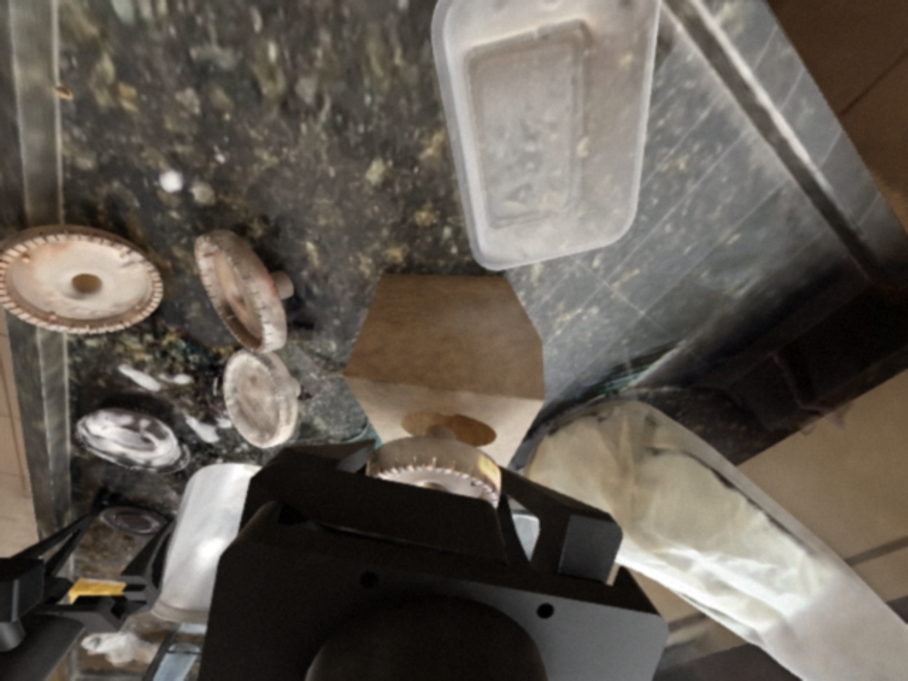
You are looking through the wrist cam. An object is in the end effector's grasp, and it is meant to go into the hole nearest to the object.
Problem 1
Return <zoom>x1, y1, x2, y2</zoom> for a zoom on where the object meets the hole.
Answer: <zoom>330, 330, 550, 550</zoom>
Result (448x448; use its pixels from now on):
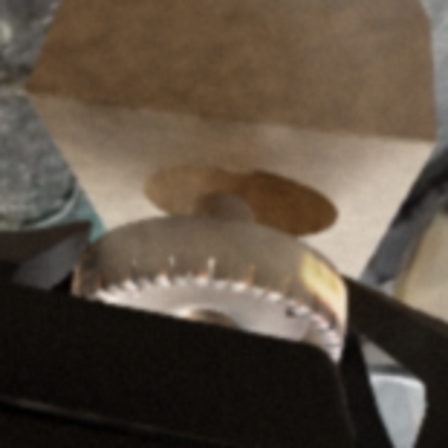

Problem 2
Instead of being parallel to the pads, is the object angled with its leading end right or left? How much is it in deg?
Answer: 1° left

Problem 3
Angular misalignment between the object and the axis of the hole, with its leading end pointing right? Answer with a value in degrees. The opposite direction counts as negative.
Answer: -2

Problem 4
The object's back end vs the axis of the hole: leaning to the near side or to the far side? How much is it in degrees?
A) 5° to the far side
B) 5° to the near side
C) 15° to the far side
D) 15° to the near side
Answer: D

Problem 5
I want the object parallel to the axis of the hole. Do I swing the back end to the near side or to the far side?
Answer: far side

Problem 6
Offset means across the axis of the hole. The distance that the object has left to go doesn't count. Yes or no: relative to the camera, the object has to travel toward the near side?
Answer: No
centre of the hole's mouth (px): x=239, y=205
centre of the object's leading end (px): x=221, y=211
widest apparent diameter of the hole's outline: 197 px
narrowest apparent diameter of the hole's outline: 68 px
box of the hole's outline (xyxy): [143, 164, 337, 238]
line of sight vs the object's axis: 57°
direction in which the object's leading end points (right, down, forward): [0.07, -0.63, 0.77]
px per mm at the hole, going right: 3.2
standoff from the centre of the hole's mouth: 0.006 m
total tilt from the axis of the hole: 15°
